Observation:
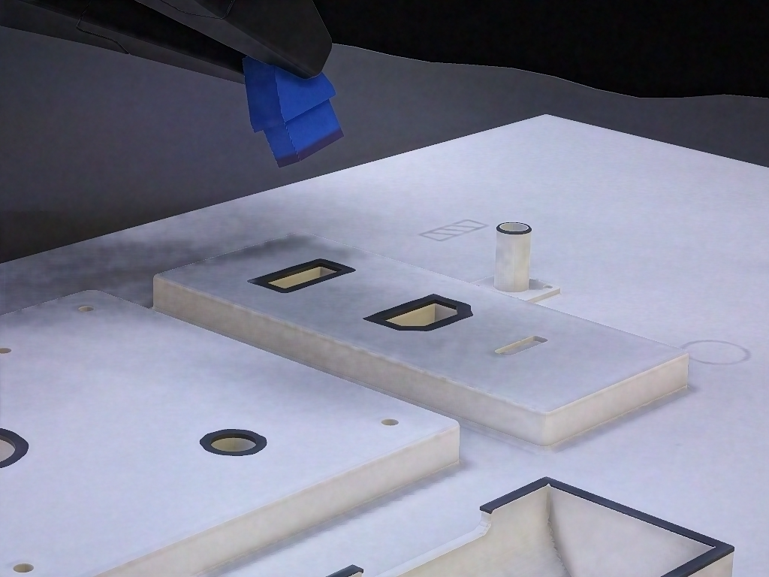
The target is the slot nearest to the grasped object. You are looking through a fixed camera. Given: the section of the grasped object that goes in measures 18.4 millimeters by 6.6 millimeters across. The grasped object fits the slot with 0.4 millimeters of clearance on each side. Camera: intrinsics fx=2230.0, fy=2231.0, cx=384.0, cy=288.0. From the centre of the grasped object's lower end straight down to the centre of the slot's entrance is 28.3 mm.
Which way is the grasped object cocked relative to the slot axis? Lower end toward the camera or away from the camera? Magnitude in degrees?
toward, 9°

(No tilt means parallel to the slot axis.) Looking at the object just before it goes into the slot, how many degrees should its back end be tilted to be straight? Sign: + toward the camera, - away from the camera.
+9°

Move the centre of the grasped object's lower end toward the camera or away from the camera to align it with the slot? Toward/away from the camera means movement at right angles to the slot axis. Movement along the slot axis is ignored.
toward

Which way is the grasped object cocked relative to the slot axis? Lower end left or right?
right

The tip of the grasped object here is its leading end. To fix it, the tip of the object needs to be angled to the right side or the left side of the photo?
It needs to be angled to the left side.

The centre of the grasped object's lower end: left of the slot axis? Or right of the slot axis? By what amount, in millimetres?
right, 2 mm

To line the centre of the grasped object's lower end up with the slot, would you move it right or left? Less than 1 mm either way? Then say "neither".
left

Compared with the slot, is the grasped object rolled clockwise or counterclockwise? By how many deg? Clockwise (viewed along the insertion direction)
counterclockwise, 10°

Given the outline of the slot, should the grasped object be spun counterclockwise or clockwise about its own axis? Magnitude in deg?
clockwise, 10°

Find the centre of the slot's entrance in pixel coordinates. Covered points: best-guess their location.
[302, 275]

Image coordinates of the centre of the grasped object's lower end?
[311, 151]

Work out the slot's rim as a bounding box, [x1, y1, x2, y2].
[261, 262, 343, 288]

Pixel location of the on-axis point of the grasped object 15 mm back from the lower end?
[286, 91]

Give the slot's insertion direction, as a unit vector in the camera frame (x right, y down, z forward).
[-0.02, 0.94, 0.33]

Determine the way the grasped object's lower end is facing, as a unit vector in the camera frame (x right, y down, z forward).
[0.38, 0.91, 0.17]

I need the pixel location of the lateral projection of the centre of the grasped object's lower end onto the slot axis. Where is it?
[304, 157]

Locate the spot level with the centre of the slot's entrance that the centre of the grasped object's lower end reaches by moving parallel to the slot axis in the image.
[310, 269]

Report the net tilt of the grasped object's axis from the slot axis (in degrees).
25°
